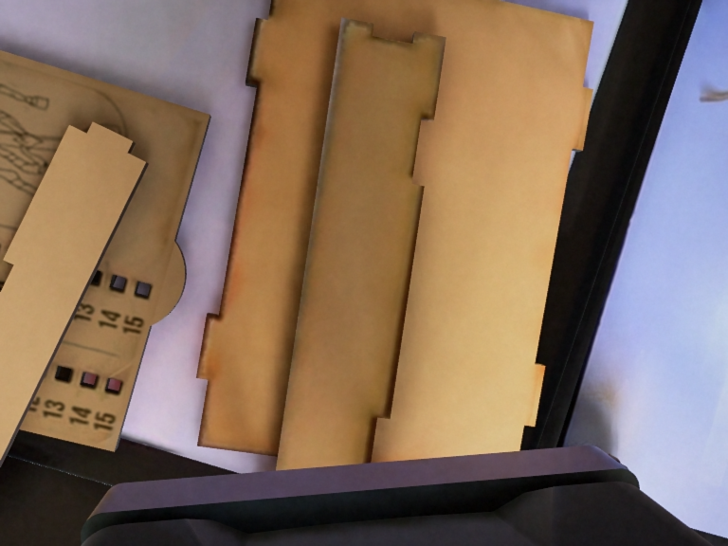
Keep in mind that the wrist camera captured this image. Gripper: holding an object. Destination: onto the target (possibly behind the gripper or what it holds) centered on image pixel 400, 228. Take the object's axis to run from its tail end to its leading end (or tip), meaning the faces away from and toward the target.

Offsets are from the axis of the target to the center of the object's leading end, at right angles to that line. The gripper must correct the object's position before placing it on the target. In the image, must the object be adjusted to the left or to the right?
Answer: To the right

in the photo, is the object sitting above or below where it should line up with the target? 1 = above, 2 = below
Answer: 2
